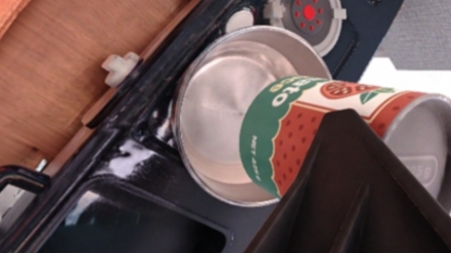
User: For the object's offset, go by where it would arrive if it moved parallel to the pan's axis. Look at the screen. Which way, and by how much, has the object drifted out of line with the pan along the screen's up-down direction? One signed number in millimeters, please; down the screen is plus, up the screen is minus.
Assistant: +6.9 mm
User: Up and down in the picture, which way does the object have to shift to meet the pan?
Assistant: Up
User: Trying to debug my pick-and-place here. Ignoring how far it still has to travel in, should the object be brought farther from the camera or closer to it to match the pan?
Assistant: Farther
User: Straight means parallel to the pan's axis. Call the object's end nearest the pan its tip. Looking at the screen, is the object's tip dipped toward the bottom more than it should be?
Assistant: No
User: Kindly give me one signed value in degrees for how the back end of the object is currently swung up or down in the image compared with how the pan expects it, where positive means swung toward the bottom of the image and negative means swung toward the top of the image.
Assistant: +3°
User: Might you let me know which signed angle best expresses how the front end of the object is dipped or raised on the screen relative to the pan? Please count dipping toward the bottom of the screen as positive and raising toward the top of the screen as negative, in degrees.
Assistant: -3°
